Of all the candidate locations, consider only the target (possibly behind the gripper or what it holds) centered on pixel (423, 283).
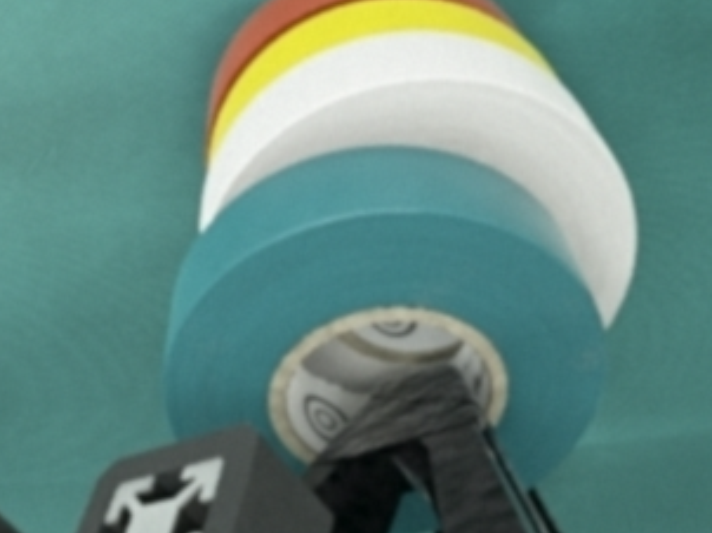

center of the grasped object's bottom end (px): [378, 325]
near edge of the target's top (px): [383, 79]
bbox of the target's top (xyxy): [197, 78, 636, 438]
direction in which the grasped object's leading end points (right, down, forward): [-0.04, -0.58, 0.81]
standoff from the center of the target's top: 3 mm
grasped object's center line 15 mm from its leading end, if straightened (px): [389, 385]
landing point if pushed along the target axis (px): [376, 313]
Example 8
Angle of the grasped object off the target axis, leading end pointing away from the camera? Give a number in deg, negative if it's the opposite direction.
1
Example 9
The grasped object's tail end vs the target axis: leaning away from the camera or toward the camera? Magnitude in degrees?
toward, 1°
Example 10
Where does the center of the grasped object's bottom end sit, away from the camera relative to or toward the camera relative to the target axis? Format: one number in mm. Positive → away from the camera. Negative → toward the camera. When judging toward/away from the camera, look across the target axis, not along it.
4
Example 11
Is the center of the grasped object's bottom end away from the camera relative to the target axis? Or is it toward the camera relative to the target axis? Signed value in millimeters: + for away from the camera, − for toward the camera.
4
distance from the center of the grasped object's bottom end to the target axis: 10 mm
